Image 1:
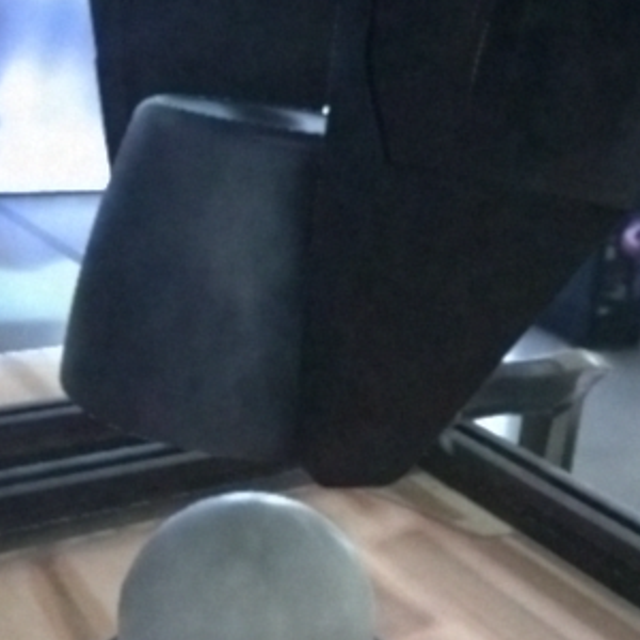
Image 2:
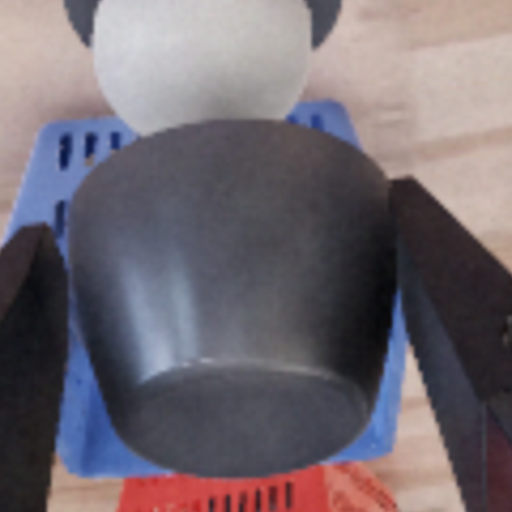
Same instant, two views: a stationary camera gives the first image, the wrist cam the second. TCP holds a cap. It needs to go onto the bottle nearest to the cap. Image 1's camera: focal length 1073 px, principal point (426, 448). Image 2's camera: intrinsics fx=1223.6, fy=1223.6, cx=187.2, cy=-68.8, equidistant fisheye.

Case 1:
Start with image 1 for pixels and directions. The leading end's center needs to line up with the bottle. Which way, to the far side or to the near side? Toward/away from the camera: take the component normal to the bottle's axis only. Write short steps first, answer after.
Image 1: leading end at (260, 390), bottle at (250, 506)
Image 2: leading end at (232, 227), bottle at (205, 131)
Let g be the gap along the axis, d the offset away from image 1's camera, and s the offset to the right in image 1
s ≈ 1.0 mm
In image 1 it looks 13.7 mm out along the axis: 0.9 g + 0.45 d = 13.7
In image 2 it looks 3.0 mm across the axis (right is positive): -0.95 d + 0.32 s = 3.0
Solving: g = 16.6 mm, d = -2.8 mm
=> Far side
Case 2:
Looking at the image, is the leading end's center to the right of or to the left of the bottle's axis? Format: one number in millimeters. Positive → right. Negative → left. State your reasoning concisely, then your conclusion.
Leading end at (260, 390), bottle at (250, 506)
Gap along the axis ≈ 16.7 mm
Pushed straight on, it lands at (258, 516)
Its miss has a component of 8.3 px right
Scale that way ≈ 8.08 px/mm
Offset = 8.3 / 8.08 = 1.0 mm
=> 1.0
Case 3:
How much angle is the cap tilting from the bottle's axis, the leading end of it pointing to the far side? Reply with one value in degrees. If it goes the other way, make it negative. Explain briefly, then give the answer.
If it were straight, the cap would be seen about 70° from end-on
It's seen about 71° from end-on
Its back end leans 71 - 70 = 1° to the far side, so its leading end points to the near side
=> -1
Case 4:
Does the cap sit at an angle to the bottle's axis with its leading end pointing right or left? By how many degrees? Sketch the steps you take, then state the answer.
Leading end at (260, 390)
30 mm back along its center line: (288, 129)
If it were straight, that would be at (264, 127)
The difference has a component of 24.6 px right
At about 9.39 px/mm, that's 24.6 / 9.39 = 2.6 mm
Its back end leans asin(2.6 / 30) = 5° that way, so its leading end points left
=> Left, 5°
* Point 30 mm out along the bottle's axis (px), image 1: (253, 273)
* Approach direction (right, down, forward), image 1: [-0.08, 0.92, 0.39]
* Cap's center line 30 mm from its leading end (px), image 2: (244, 421)
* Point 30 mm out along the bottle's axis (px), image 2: (214, 314)
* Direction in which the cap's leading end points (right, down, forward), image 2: [-0.03, -0.62, 0.78]
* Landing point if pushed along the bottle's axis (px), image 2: (226, 129)
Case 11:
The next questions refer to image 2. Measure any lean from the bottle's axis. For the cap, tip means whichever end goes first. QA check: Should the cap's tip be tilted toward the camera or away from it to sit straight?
The tip should be tilted 5° toward the camera.
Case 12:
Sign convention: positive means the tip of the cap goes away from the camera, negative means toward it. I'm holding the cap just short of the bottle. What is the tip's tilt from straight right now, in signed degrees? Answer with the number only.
5
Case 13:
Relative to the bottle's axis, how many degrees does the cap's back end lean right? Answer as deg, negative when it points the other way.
0
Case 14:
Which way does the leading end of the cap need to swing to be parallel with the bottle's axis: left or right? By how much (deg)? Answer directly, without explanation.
0°
